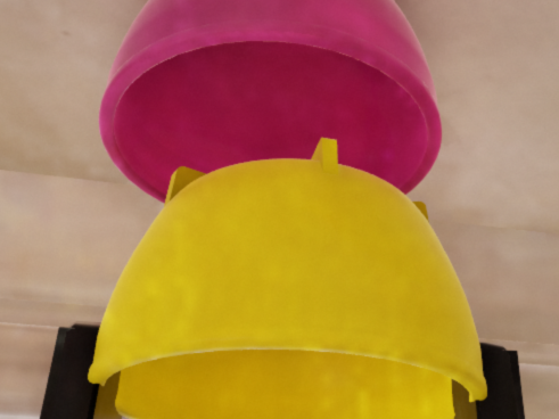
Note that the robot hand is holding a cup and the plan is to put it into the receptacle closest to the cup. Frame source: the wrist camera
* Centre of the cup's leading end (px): (295, 206)
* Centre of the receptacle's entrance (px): (271, 150)
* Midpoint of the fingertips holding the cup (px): (290, 330)
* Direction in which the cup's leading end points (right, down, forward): [0.02, -0.88, 0.47]
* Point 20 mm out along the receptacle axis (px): (266, 253)
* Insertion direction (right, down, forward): [0.01, -0.87, 0.49]
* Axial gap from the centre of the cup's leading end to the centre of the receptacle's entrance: 8.9 mm
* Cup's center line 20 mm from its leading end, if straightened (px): (292, 314)
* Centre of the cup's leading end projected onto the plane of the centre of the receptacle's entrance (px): (296, 163)
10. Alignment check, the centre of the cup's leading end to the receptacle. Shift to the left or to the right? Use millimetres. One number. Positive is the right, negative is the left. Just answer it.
-4.5
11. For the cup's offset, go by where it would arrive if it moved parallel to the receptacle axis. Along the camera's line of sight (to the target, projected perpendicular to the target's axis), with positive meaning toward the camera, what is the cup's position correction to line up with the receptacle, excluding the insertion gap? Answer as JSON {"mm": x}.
{"mm": 3.6}
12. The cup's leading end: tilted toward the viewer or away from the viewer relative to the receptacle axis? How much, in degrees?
1 degree toward
